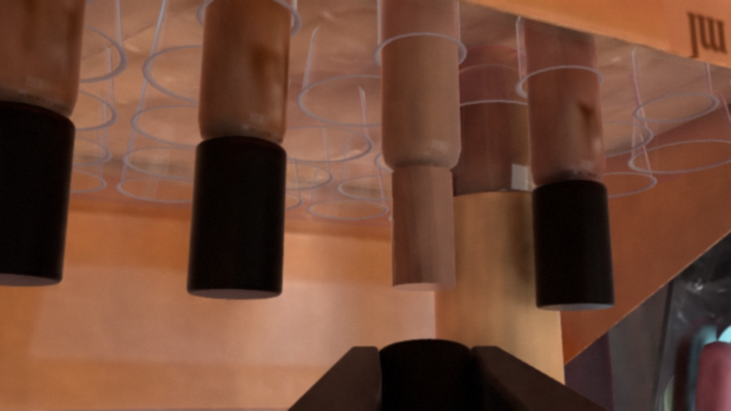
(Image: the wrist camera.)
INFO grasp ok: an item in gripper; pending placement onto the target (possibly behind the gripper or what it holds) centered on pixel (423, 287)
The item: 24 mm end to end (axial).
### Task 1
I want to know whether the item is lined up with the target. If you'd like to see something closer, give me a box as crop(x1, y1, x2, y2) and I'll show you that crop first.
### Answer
crop(330, 181, 560, 411)
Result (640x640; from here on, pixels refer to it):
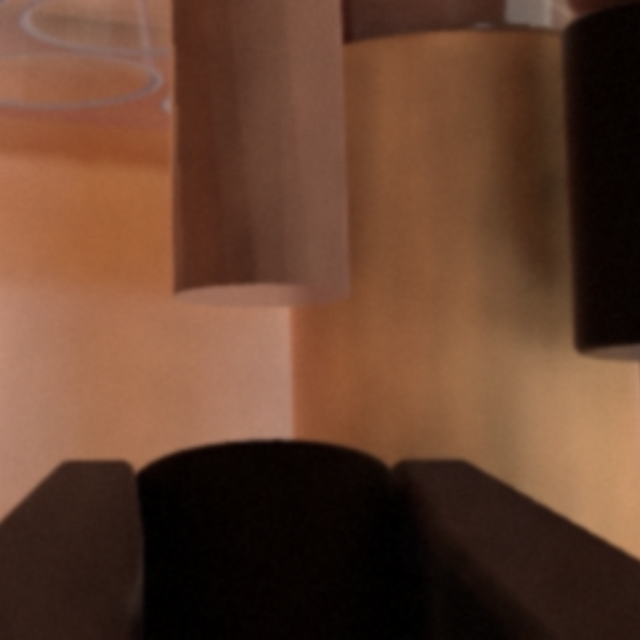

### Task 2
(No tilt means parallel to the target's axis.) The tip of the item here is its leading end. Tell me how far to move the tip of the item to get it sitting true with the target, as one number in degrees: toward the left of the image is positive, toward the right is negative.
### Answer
-2°

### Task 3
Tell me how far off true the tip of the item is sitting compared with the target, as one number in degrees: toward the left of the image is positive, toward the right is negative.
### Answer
2°

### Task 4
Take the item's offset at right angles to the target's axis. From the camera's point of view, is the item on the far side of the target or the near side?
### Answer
The near side

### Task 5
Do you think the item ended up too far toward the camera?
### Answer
Yes

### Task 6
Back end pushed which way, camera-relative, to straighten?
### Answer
Away from the camera.
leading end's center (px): (261,474)
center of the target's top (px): (260,296)
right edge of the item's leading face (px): (394,470)
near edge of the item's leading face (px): (259,435)
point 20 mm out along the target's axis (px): (266,630)
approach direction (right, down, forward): [0.00, -0.97, 0.25]
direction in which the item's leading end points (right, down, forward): [-0.01, -0.88, 0.47]
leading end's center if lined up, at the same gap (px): (263,481)
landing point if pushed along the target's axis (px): (257,274)
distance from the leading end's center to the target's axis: 9 mm
